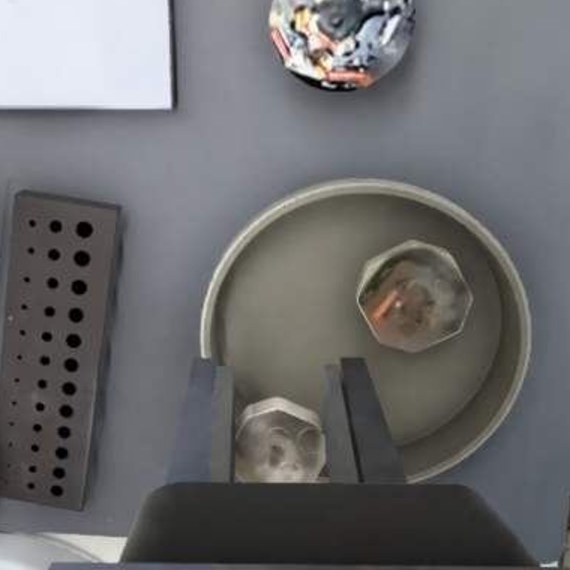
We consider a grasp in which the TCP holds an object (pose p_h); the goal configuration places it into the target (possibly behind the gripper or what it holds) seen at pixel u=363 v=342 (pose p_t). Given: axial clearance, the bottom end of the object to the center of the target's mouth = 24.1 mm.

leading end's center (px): (277, 440)
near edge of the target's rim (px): (339, 193)
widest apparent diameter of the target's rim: 311 px
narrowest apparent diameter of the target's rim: 288 px
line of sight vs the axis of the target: 23°
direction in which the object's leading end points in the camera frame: [0.05, -0.28, 0.96]
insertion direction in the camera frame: [0.07, -0.21, 0.98]
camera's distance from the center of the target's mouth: 16.2 cm
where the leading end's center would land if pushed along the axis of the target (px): (276, 383)
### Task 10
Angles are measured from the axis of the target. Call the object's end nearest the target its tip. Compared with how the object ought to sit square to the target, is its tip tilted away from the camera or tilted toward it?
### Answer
Toward it
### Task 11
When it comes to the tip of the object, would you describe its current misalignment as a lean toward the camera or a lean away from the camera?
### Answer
Toward
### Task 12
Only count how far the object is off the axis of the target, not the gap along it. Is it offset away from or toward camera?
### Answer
Away
